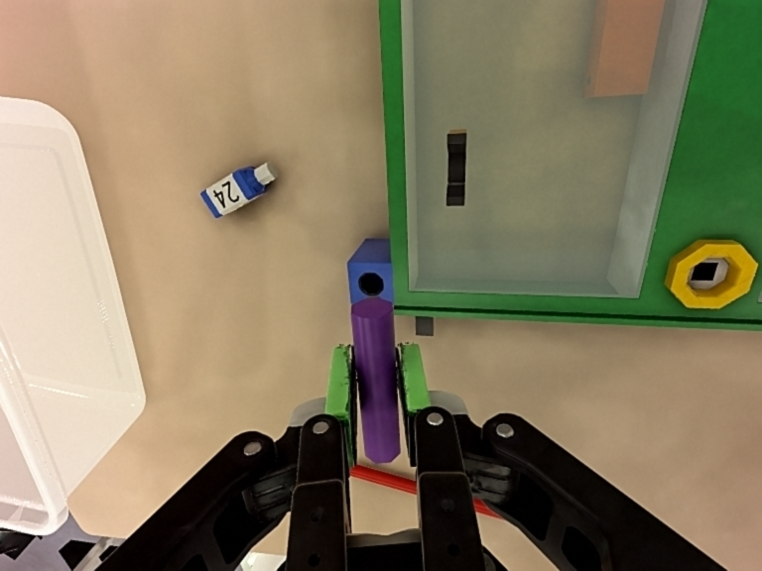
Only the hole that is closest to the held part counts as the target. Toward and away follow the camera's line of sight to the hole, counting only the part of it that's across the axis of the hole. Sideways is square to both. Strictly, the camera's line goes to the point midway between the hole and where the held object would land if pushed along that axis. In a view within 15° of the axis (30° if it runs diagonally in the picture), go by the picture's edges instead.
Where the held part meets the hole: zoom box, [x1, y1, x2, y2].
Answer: [320, 250, 420, 350]
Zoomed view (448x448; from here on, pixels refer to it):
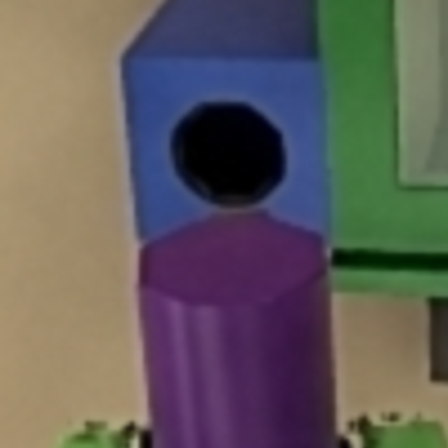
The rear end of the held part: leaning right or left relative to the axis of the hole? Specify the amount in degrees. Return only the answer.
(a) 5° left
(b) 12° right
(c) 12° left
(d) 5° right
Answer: b
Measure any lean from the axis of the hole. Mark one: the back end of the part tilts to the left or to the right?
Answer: right
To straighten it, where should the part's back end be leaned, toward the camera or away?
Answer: It should be leaned away from the camera.
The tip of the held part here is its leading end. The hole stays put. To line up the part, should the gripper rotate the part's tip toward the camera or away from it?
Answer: Rotate the tip 6° toward the camera.
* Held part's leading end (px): (239, 229)
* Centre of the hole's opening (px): (228, 154)
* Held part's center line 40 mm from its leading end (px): (248, 397)
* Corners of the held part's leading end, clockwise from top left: (209, 206), (266, 202), (269, 252), (213, 256)
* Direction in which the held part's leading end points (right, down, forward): [-0.04, -0.40, 0.91]
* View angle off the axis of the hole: 27°
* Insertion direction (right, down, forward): [0.19, -0.40, 0.89]
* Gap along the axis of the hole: 18.3 mm
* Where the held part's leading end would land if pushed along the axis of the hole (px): (268, 170)
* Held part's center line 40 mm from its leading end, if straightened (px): (158, 396)
